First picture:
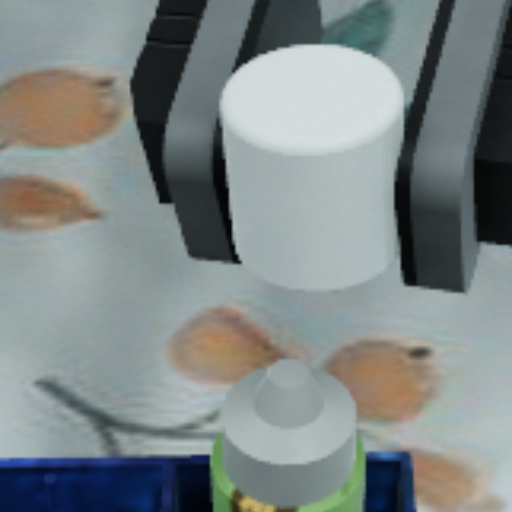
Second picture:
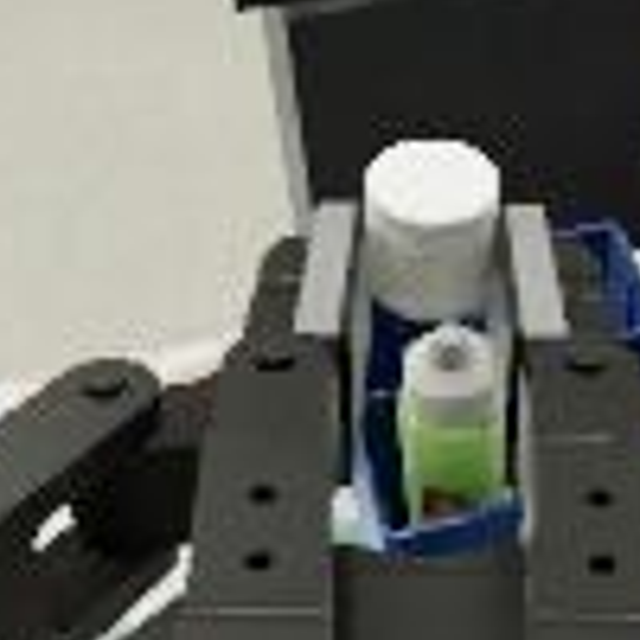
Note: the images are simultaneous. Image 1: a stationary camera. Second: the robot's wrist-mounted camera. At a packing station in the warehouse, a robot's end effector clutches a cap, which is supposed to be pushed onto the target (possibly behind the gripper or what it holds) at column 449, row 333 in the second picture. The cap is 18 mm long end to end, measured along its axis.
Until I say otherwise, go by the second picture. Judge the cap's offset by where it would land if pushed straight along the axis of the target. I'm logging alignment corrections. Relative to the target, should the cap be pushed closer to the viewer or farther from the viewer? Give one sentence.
It should be pushed farther from the viewer.

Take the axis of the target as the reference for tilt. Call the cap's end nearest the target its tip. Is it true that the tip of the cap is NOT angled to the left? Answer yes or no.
no

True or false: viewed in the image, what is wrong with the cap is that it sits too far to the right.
False

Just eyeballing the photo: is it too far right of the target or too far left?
It's too far left.

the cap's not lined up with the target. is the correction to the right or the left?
to the right
